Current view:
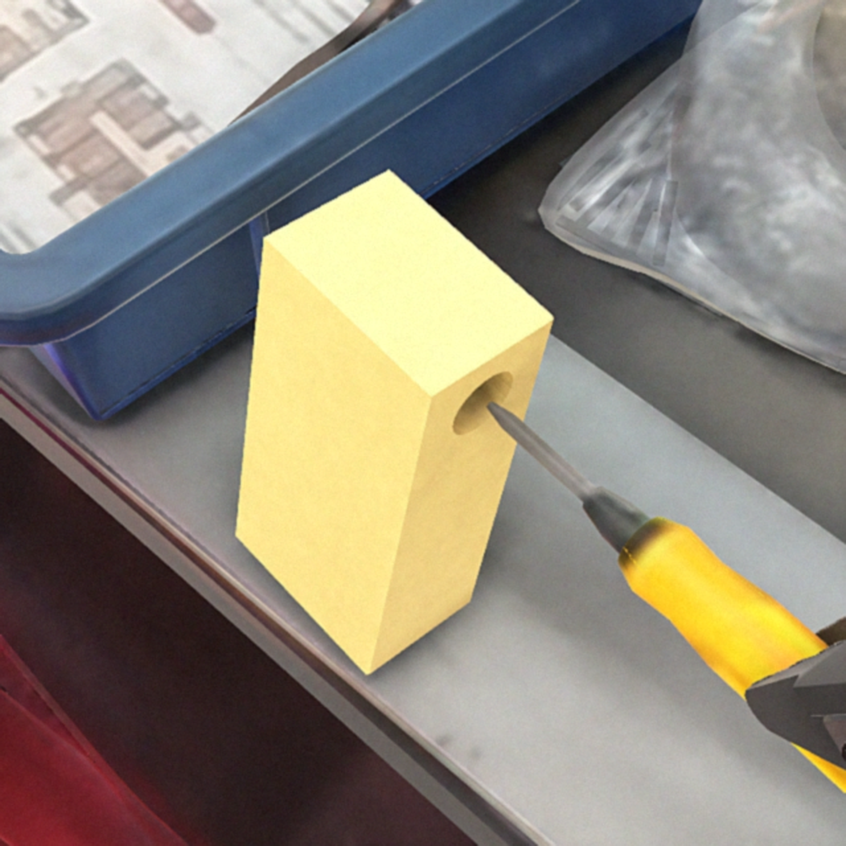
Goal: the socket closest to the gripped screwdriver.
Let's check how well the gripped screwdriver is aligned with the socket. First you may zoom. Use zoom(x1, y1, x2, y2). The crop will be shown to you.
zoom(390, 320, 670, 600)
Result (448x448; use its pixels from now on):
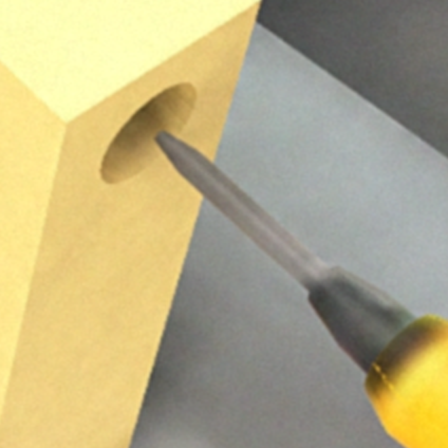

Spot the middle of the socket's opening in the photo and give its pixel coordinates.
[148, 133]

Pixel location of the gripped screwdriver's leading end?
[159, 135]

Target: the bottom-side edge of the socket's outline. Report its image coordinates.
[103, 181]

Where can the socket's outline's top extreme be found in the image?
[194, 85]

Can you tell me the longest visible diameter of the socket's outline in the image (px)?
131

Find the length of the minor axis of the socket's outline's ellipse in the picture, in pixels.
47

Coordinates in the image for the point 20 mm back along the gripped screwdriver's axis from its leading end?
[283, 248]

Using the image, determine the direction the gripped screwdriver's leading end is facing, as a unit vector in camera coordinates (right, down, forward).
[-0.65, -0.61, 0.45]

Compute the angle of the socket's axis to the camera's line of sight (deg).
69

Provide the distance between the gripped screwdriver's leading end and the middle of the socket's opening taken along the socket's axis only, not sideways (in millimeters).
1.4

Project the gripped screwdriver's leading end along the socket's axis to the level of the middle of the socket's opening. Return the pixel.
[151, 127]

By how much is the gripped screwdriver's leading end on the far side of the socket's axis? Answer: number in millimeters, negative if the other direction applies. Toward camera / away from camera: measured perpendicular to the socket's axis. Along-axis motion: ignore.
-0.7

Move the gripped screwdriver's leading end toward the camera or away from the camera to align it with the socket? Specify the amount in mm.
0.7 mm away

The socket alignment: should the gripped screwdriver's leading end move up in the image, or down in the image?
Down

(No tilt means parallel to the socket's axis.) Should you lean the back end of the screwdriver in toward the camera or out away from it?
away

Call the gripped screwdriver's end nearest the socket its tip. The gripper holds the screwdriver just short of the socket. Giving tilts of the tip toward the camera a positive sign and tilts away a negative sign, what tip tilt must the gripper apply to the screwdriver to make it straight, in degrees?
+4°
